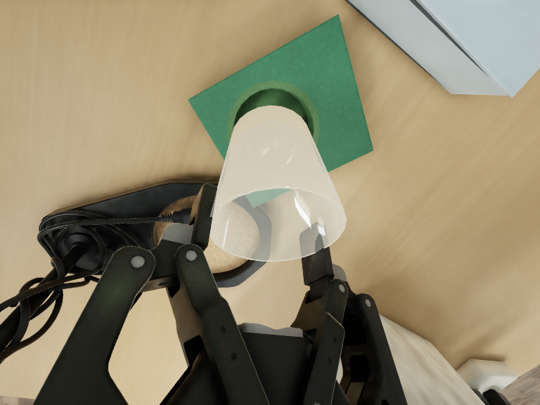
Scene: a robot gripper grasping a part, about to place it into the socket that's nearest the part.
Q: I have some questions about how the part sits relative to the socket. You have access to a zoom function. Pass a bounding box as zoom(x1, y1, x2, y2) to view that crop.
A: zoom(140, 0, 410, 270)
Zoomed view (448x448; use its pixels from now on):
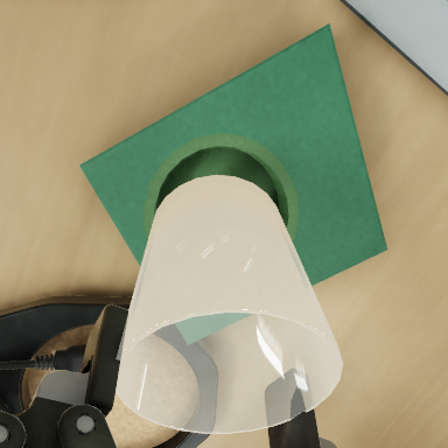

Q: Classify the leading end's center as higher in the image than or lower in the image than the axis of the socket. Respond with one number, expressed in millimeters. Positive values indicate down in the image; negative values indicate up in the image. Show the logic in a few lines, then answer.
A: Leading end at [217, 237], socket at [222, 221]
Gap along the axis ≈ 12.9 mm
Pushed straight in, it lands at [214, 231]
Its miss has a component of 9.9 px down in the image
Scale that way ≈ 2.08 px/mm
Offset = 9.9 / 2.08 = 4.8 mm
So: 4.8

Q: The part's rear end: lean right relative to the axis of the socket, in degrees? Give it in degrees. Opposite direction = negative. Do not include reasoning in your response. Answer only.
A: -3

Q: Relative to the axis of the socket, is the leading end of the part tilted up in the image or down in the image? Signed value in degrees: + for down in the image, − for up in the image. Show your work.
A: Leading end at [217, 237]
50 mm back along its center line: [222, 317]
If it were straight, that would be at [231, 268]
The difference has a component of 52.2 px down in the image
At about 2.6 px/mm, that's 52.2 / 2.6 = 20.1 mm
Its rear end leans asin(20.1 / 50) = 24° that way, so its leading end points up in the image
So: -24

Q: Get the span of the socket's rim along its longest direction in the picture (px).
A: 141 px

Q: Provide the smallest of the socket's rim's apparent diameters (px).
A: 134 px

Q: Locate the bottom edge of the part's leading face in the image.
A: [215, 285]

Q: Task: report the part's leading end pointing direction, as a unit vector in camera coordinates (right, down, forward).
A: [-0.04, -0.77, 0.63]

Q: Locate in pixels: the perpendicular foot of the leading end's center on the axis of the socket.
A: [225, 226]

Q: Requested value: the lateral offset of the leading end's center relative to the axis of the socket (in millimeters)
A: 6.1 mm
